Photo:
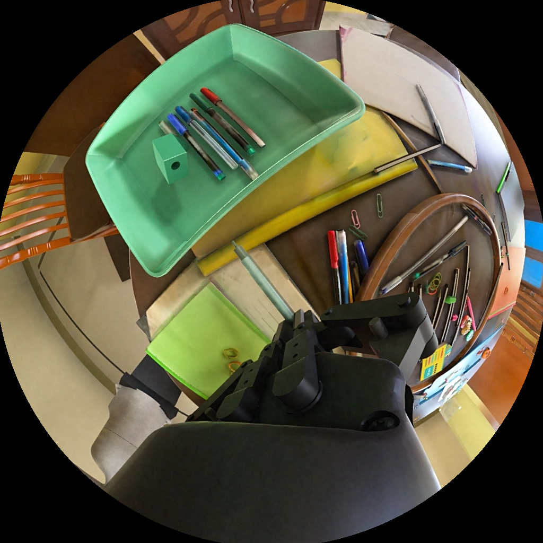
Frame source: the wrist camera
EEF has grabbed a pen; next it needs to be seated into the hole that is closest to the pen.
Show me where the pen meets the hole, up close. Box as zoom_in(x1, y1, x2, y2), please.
zoom_in(160, 130, 320, 290)
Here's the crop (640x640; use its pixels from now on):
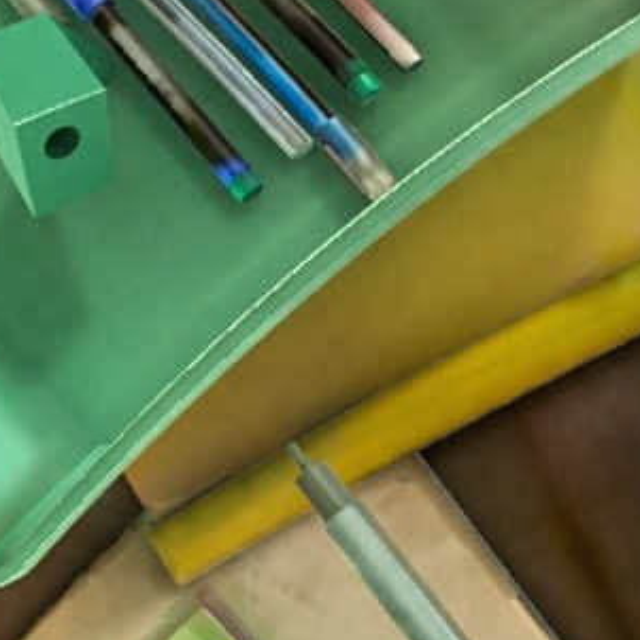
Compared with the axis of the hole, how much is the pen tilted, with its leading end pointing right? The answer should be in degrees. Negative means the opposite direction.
-1
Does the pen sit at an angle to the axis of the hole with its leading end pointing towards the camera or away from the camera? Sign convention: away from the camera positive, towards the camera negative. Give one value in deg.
-4
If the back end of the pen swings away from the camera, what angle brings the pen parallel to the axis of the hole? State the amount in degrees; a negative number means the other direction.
-4
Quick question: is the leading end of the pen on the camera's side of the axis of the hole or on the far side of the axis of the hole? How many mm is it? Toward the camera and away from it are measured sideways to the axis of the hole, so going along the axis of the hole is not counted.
7.9 mm to the far side
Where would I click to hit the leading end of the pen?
(288, 443)
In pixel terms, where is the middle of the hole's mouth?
(62, 142)
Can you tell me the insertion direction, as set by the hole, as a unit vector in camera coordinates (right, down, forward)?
[-0.59, -0.80, 0.09]
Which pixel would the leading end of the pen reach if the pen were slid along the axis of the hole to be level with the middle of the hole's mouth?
(85, 152)
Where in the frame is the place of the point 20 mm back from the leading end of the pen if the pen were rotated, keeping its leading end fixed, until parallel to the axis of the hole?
(344, 521)
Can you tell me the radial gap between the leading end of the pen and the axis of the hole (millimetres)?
8.7
